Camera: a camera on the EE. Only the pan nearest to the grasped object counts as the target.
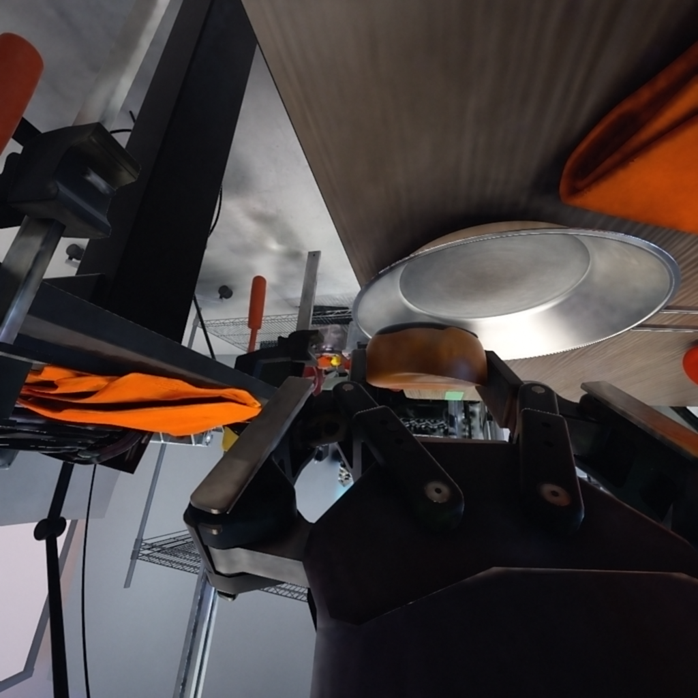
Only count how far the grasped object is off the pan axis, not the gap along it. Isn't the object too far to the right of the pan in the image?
No
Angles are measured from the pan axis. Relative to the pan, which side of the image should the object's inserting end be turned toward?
Left
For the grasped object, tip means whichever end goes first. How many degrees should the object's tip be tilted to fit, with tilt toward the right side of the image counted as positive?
-2°
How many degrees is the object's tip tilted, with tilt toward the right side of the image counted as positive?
2°
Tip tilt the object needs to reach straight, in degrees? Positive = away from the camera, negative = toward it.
+7°
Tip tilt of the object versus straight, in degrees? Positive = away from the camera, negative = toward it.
-7°
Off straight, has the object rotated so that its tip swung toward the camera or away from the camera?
Toward the camera
